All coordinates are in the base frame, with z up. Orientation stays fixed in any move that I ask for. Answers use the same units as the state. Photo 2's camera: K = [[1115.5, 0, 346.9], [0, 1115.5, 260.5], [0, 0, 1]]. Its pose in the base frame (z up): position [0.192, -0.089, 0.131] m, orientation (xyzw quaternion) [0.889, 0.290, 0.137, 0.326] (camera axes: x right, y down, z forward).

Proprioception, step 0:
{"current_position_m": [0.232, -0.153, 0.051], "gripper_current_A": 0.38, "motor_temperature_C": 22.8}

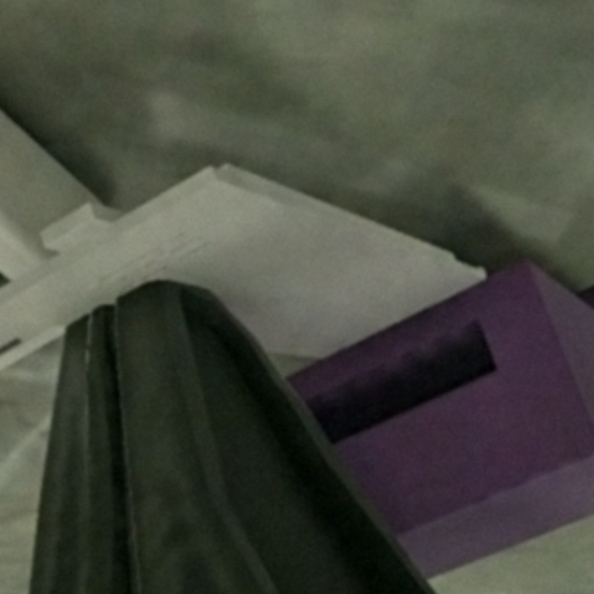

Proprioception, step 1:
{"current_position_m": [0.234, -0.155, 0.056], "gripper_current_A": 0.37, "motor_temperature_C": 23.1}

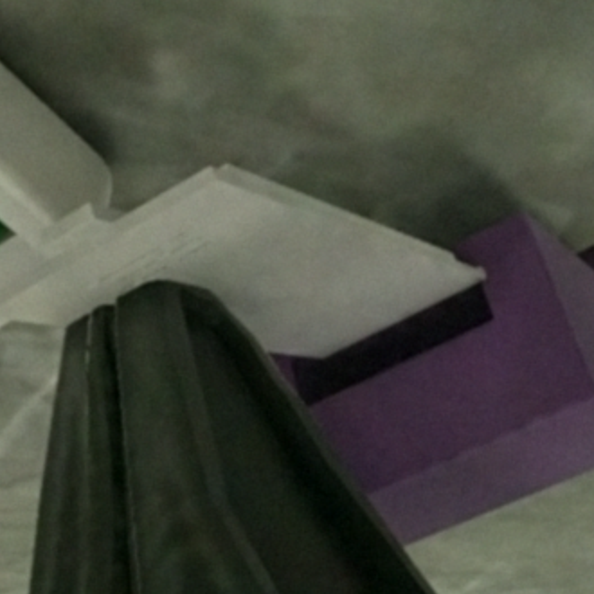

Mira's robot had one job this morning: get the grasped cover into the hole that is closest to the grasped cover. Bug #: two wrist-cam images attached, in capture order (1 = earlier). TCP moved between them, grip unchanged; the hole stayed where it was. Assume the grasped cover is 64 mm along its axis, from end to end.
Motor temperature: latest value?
23.1 C
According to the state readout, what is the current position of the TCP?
[0.234, -0.155, 0.056]
